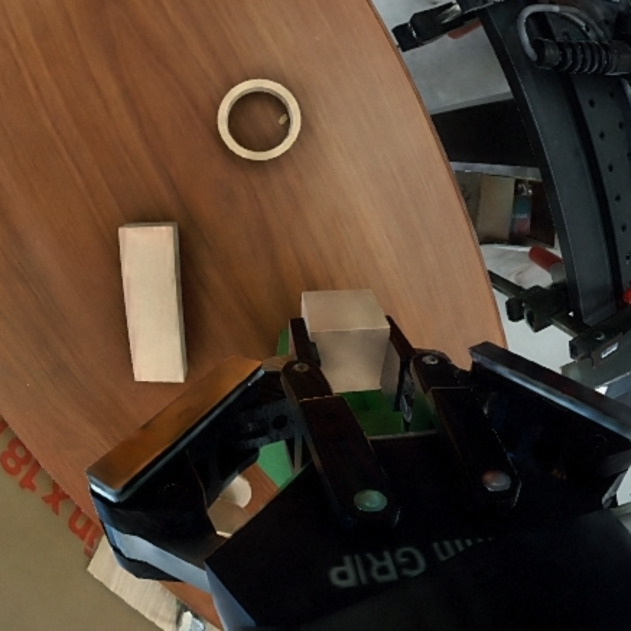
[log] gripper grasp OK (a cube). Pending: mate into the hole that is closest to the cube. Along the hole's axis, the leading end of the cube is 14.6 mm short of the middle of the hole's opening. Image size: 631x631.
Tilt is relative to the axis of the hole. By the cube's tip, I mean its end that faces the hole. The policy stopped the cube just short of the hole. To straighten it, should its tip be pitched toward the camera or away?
Its tip should be pitched toward the camera.
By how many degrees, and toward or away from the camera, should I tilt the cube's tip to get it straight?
9.7 degrees, toward the camera.
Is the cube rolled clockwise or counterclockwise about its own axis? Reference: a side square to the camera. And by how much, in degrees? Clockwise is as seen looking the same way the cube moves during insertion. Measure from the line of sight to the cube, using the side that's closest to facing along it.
counterclockwise, 13.1°
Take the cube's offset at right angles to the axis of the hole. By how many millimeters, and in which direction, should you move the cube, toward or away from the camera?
8 mm away from the camera
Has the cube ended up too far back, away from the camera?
No
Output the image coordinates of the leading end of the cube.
[338, 369]
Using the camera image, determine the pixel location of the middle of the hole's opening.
[336, 390]
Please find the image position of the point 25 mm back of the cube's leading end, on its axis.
[342, 315]
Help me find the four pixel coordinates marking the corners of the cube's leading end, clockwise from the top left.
[300, 349], [364, 346], [380, 390], [307, 395]
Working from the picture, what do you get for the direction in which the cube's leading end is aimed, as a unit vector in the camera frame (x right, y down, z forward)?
[0.02, 0.89, 0.45]
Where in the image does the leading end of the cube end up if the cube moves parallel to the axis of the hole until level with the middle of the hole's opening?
[336, 399]
